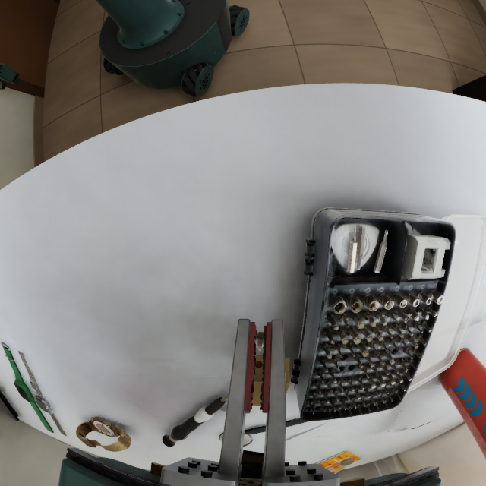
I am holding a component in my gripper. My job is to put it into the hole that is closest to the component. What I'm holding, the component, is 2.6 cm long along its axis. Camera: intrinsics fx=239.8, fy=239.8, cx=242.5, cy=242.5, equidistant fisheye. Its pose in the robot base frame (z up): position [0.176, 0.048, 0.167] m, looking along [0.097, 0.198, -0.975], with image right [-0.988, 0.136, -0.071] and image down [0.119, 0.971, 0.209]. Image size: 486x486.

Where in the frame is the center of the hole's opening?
(258, 364)
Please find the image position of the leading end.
(259, 350)
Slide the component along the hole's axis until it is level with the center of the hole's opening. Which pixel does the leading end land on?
(257, 364)
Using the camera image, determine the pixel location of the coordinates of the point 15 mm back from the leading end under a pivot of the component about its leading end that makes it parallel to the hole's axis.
(260, 333)
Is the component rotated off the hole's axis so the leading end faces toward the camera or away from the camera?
Away
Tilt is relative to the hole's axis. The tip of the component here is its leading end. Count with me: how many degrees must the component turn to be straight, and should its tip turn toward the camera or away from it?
20 degrees, toward the camera.
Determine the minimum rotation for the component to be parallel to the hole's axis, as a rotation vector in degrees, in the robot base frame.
[20, -4, -1]
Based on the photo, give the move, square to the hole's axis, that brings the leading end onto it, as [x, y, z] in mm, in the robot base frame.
[-0.7, 0.2, 0.4]
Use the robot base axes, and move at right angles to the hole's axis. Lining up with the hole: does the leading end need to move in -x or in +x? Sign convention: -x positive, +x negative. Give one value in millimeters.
1
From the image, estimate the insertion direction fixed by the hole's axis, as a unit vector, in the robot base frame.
[0.17, 0.95, -0.27]
